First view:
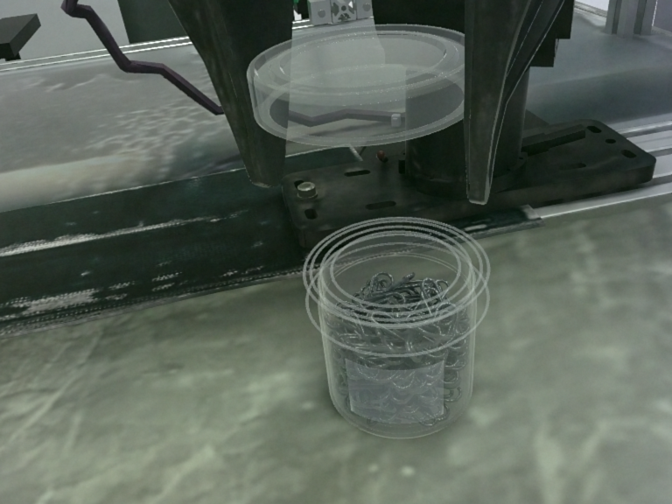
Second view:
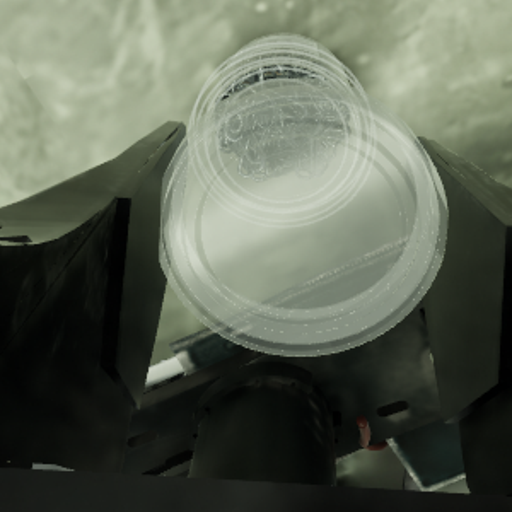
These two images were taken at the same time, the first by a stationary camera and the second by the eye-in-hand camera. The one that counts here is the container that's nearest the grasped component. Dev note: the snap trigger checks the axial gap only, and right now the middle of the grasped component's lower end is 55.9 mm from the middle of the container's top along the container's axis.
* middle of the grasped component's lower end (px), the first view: (365, 100)
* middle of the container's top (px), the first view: (394, 263)
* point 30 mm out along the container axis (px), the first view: (390, 180)
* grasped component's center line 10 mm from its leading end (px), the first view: (362, 62)
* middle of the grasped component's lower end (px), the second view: (300, 208)
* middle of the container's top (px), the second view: (282, 143)
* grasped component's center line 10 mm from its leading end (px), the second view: (300, 230)
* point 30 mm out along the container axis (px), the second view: (280, 182)
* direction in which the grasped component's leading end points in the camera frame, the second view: [0.00, -0.30, 0.95]
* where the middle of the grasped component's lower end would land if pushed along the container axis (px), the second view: (297, 127)
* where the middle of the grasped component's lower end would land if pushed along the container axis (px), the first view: (376, 272)
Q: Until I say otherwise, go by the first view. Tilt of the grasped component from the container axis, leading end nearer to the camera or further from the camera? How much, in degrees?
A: 0 deg
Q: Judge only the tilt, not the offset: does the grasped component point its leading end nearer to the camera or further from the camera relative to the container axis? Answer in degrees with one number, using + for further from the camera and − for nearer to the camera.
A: 0
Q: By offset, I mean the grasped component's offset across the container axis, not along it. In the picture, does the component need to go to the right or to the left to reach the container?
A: It needs to go to the right.
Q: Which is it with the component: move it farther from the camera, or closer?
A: Move it farther from the camera, 4.1 mm.
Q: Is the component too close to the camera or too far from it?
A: Too close
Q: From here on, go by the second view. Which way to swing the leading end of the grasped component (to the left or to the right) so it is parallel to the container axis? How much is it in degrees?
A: 0 deg
